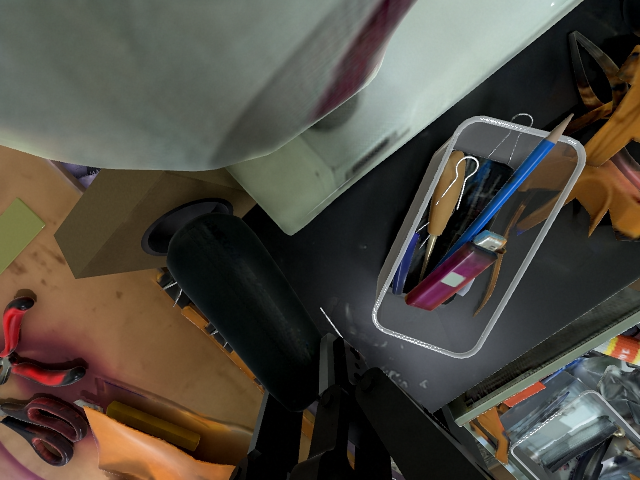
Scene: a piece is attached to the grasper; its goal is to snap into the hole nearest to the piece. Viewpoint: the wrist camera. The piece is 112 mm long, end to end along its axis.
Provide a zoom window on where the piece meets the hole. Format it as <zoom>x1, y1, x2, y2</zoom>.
<zoom>60, 60, 420, 420</zoom>
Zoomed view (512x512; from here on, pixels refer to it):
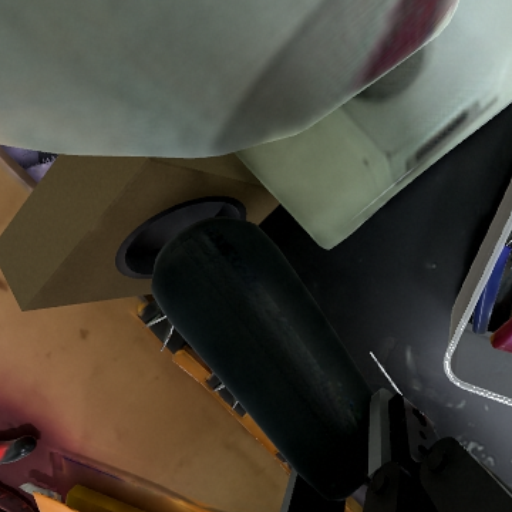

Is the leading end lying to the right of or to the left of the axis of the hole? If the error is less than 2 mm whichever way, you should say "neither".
right

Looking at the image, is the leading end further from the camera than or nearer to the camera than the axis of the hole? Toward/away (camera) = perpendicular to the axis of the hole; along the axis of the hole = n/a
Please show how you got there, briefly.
Leading end at (201, 249), hole at (187, 239)
Gap along the axis ≈ 11.4 mm
Pushed straight in, it lands at (188, 229)
Its miss has a component of 8.7 px nearer to the camera
Scale that way ≈ 1.08 px/mm
Offset = 8.7 / 1.08 = 8.1 mm
So: nearer

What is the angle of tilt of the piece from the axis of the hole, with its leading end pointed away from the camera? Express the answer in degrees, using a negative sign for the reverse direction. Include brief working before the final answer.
If it were straight, the piece would be seen about 65° from end-on
It's seen about 57° from end-on
Its rear end leans 65 - 57 = 8° nearer to the camera, so its leading end points further from the camera
So: 8

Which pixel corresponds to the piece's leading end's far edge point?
(214, 269)

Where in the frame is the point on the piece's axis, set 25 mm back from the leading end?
(232, 291)

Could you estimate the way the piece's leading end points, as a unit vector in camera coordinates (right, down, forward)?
[-0.65, -0.70, 0.29]

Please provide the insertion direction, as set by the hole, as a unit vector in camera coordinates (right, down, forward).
[-0.59, -0.79, 0.19]

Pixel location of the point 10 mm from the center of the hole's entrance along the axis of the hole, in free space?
(198, 256)

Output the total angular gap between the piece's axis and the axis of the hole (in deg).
8
